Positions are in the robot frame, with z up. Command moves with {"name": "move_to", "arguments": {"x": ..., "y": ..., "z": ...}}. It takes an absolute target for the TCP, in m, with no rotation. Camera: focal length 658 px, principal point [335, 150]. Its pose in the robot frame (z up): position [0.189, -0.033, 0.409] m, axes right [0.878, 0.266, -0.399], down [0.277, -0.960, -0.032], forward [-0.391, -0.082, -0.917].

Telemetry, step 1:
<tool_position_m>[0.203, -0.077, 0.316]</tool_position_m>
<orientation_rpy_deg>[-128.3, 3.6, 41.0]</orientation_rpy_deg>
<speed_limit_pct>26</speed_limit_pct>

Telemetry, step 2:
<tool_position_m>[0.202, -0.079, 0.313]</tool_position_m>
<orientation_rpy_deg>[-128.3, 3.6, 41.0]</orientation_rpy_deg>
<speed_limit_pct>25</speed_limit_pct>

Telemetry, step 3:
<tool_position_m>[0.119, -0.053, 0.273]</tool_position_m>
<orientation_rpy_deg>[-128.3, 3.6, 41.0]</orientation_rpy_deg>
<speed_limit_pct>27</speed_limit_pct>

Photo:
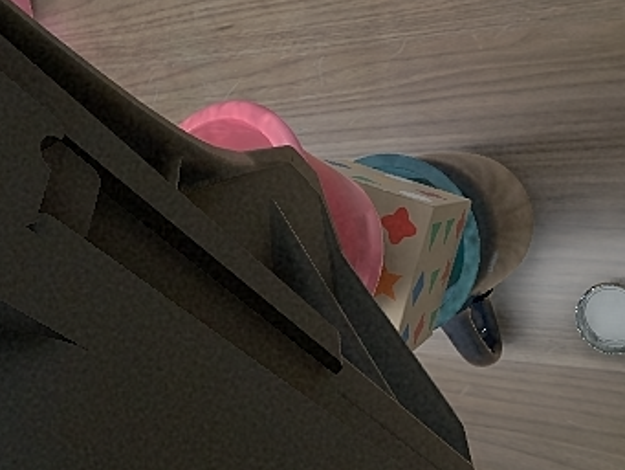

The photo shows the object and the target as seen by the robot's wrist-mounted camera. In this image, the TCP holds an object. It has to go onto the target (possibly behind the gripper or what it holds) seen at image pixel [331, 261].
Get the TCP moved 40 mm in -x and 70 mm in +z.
{"name": "move_to", "arguments": {"x": 0.079, "y": -0.053, "z": 0.343}}
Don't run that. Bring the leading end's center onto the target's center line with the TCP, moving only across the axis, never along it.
{"name": "move_to", "arguments": {"x": 0.119, "y": -0.057, "z": 0.273}}
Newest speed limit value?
27%
